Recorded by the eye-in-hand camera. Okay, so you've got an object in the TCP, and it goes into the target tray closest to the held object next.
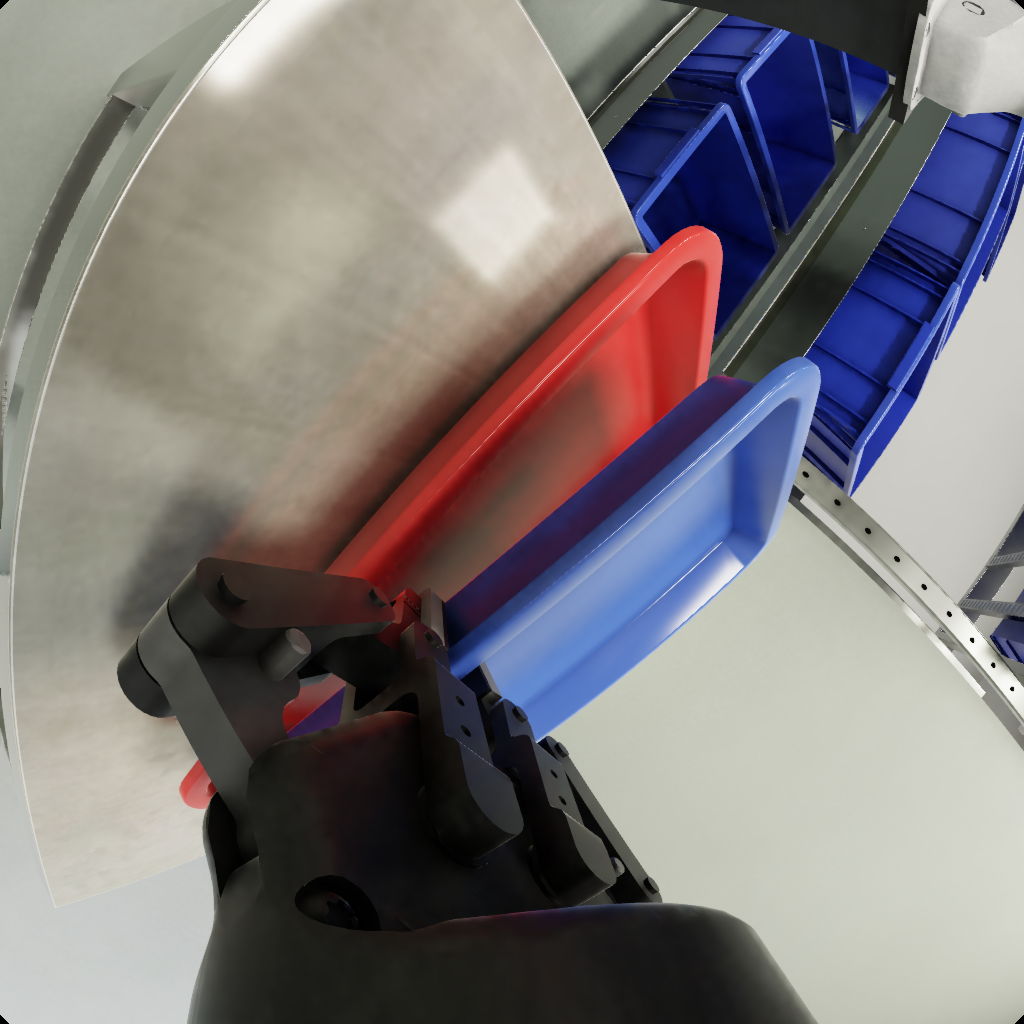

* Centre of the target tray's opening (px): (506, 597)
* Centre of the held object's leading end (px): (544, 631)
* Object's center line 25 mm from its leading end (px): (573, 669)
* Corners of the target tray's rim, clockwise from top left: (709, 239), (689, 458), (419, 739), (184, 814)
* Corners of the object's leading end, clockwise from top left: (229, 775), (735, 341), (723, 530), (455, 748)
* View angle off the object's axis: 74°
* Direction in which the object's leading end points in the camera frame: [-0.55, -0.68, 0.49]
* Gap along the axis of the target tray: 31 mm
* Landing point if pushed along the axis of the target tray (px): (505, 591)
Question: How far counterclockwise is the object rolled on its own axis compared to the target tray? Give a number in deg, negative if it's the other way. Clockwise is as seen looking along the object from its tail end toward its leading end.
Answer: -1
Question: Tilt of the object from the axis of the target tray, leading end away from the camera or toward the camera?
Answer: Away
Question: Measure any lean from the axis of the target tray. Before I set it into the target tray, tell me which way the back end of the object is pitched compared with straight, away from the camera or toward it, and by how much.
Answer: Toward the camera by 7°
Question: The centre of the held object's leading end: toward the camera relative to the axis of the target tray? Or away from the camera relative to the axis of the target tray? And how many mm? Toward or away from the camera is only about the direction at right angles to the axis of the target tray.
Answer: Toward, 11 mm
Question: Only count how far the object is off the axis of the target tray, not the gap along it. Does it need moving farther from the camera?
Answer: Yes.
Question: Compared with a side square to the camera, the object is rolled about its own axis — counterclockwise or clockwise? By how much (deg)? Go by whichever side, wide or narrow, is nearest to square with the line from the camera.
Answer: Counterclockwise, 10°
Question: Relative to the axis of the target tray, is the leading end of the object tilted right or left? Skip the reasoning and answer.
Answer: Right
